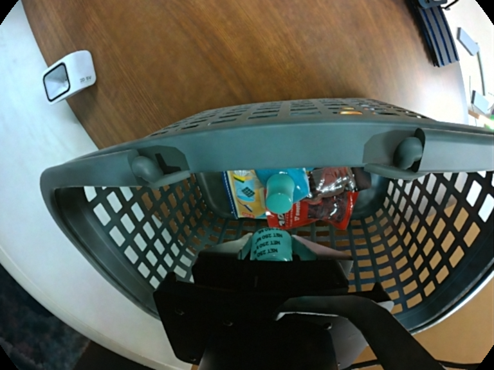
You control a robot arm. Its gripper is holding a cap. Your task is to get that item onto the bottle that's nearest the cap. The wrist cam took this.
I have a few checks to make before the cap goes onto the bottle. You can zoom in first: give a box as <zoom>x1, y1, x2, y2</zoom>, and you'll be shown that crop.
<zoom>210, 170, 310, 270</zoom>
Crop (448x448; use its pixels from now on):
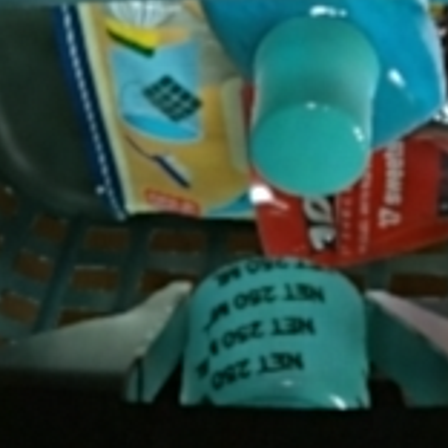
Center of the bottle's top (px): (308, 153)
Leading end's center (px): (276, 313)
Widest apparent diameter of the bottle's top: 121 px
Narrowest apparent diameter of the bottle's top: 93 px
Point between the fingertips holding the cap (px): (275, 320)
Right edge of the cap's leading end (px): (363, 316)
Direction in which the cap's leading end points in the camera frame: [0.09, -0.56, 0.82]
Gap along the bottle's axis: 27.5 mm
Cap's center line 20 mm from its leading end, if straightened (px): (264, 400)
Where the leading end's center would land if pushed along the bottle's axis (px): (288, 212)
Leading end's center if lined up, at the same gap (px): (298, 254)

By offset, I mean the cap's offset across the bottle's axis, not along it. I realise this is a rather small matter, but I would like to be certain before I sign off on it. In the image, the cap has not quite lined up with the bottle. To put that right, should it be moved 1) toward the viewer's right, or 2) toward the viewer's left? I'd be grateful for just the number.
1

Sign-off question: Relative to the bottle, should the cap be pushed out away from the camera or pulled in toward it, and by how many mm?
In toward the camera, 16.6 mm

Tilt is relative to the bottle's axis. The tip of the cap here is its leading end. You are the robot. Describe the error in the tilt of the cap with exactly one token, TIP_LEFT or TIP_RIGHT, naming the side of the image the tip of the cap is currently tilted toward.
TIP_LEFT

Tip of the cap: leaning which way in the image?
Left
